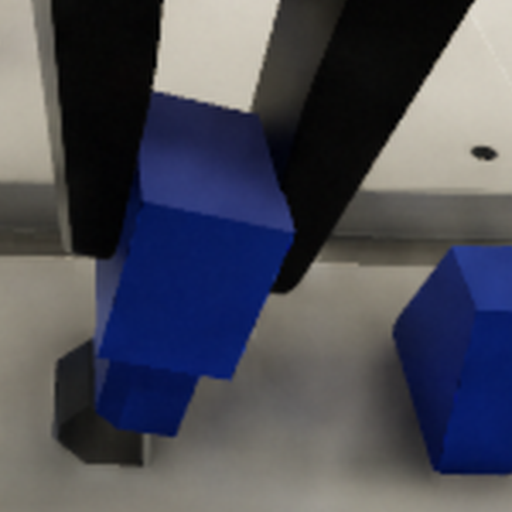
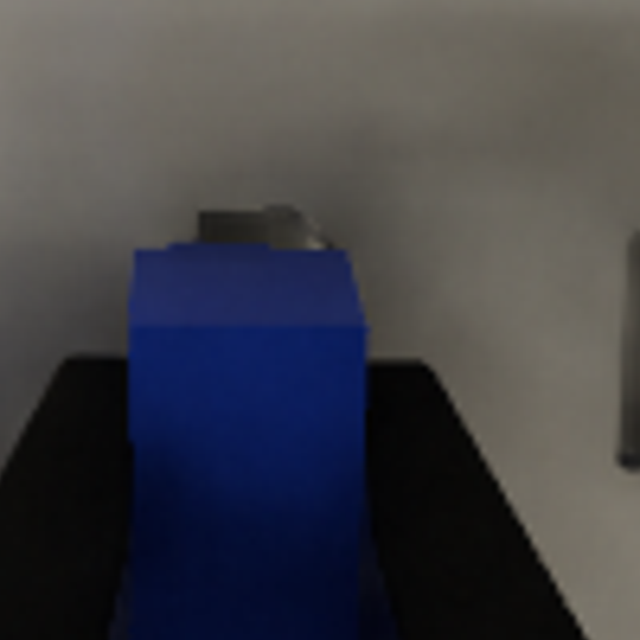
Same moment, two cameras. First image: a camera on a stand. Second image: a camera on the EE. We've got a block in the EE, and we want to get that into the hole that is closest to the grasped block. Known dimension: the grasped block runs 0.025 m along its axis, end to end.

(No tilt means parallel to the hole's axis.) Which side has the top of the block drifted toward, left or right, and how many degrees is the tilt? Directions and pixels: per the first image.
Right, 11.6°
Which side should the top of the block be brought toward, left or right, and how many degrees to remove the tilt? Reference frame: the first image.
Left, 11.6°
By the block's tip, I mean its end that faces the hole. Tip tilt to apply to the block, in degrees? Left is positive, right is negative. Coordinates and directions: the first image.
-11.6°
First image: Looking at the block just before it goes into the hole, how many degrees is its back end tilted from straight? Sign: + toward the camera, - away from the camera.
-5.2°
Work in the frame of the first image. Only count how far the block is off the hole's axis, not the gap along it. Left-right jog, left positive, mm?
3.0 mm
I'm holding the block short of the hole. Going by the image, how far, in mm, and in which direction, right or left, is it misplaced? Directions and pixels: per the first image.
3.0 mm, right
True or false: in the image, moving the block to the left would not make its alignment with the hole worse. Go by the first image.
True
